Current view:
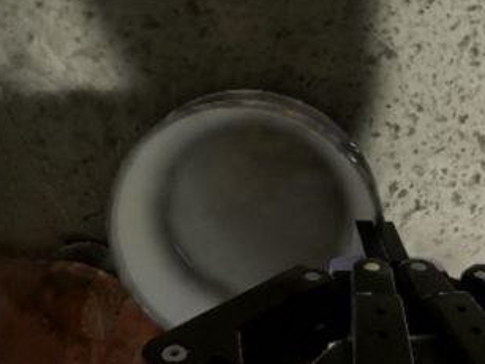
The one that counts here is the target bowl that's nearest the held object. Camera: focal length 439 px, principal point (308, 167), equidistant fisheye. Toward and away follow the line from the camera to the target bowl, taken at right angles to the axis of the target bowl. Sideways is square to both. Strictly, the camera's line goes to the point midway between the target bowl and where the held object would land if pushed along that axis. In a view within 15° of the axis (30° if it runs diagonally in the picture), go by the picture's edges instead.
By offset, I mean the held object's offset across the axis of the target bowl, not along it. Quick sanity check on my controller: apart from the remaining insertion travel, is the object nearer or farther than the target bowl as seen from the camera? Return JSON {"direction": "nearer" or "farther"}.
{"direction": "nearer"}

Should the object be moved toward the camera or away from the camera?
away from the camera

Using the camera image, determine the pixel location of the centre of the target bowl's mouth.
(247, 225)

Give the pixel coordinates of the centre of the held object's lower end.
(255, 211)

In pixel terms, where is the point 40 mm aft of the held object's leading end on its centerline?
(240, 246)

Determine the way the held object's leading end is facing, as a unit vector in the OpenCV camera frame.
[0.03, -0.25, 0.97]

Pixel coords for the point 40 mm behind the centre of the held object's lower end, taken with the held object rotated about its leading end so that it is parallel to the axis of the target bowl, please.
(239, 249)

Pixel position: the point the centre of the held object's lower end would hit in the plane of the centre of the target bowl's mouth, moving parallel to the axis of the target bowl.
(257, 204)
